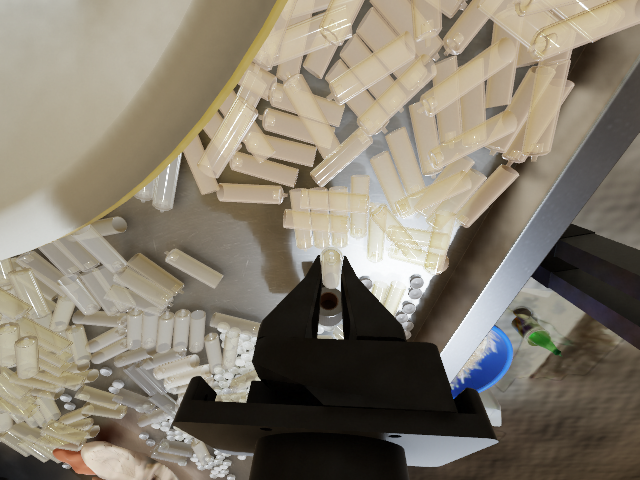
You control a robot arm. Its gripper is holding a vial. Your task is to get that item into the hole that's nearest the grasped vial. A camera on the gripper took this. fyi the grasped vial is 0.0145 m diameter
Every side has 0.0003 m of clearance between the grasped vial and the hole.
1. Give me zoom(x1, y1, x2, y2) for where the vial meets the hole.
zoom(290, 200, 400, 310)
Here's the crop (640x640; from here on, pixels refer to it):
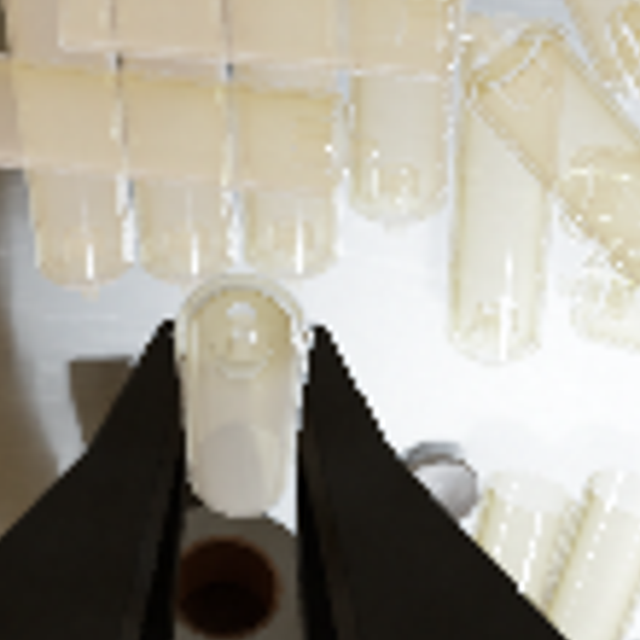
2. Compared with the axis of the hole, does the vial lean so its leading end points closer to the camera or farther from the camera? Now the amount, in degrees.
16° farther
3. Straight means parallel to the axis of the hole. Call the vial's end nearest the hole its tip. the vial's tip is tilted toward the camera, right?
no
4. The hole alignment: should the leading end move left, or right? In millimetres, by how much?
2 mm left
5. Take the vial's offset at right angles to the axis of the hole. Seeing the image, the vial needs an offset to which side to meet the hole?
The left
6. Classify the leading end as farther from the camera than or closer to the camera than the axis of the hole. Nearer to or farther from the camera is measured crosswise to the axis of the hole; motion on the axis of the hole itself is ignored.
Farther
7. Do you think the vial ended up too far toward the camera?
No
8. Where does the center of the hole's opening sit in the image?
(224, 587)
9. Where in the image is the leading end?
(240, 465)
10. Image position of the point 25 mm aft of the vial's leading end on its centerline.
(241, 405)
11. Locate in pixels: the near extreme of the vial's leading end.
(239, 518)
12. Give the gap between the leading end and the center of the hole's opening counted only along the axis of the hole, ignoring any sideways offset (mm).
22
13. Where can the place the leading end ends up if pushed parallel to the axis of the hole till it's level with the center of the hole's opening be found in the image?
(237, 546)
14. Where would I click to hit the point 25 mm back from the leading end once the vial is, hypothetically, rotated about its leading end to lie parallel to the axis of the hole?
(244, 356)
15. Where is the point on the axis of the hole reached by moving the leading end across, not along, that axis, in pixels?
(226, 508)
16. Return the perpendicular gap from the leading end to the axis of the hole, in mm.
7
